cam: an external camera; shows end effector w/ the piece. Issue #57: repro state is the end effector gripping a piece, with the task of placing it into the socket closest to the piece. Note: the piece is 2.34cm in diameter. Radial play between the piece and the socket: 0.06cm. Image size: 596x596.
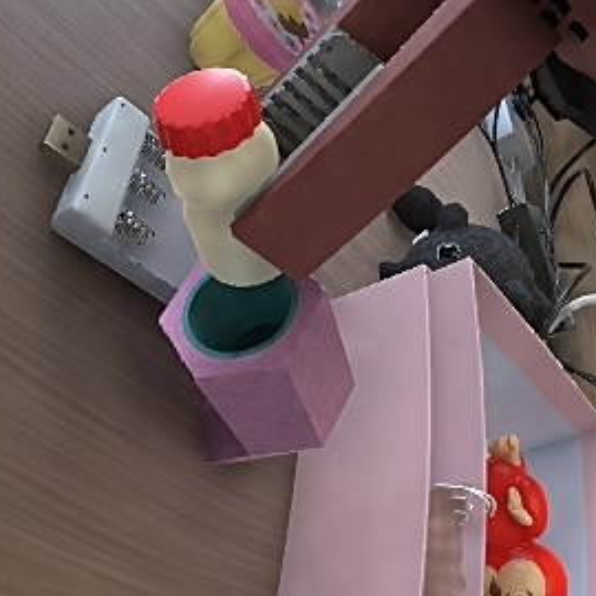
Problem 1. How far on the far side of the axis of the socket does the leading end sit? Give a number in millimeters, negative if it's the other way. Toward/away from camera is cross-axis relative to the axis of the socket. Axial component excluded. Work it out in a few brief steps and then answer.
Leading end at x=251, y=250, socket at x=238, y=306
Gap along the axis ≈ 3.9 mm
Pushed straight in, it lands at x=256, y=260
Its miss has a component of 33.0 px to the far side
Scale that way ≈ 3.3 px/mm
Offset = 33.0 / 3.3 = 10.0 mm
So: 10.0
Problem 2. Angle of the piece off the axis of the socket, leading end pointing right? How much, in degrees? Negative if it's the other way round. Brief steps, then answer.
Leading end at x=251, y=250
30 mm back along its center line: x=220, y=153
If it were straight, that would be at x=208, y=158
The difference has a component of 12.1 px right
At about 4.99 px/mm, that's 12.1 / 4.99 = 2.4 mm
Its tail end leans asin(2.4 / 30) = 5° that way, so its leading end points left
So: -5
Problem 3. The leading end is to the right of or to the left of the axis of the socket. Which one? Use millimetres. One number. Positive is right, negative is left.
8.2
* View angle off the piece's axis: 43°
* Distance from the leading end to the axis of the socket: 12.9 mm
